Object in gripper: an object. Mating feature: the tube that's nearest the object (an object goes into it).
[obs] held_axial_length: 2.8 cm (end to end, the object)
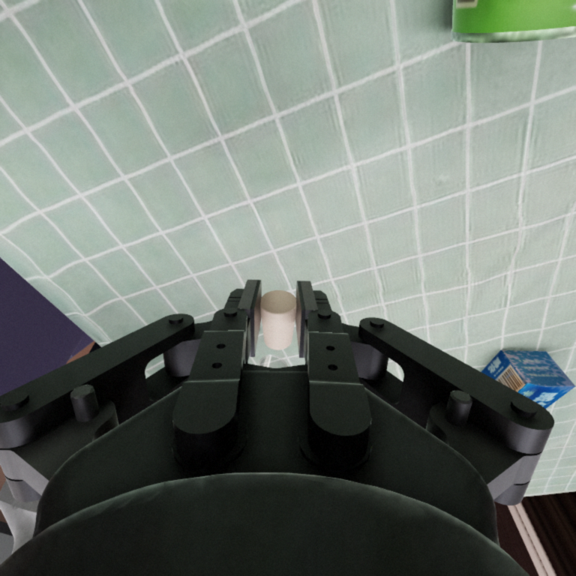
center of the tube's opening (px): [273, 367]
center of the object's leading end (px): [278, 339]
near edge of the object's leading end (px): [274, 350]
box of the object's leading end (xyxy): [264, 329, 292, 350]
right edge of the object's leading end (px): [291, 342]
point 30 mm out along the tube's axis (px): [283, 335]
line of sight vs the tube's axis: 36 degrees
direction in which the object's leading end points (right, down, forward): [-0.03, 0.79, 0.61]
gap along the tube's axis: 25.9 mm
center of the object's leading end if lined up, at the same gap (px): [282, 340]
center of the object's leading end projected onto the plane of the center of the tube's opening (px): [269, 367]
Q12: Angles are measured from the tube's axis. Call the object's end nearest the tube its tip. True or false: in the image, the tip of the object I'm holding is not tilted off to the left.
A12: True
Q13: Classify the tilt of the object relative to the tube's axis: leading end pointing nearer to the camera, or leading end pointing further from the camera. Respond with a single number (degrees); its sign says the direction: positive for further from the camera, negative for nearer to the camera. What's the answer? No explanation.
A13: -1
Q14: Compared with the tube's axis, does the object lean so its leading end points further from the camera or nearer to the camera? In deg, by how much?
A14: nearer, 1 degree
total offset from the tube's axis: 2.2 mm
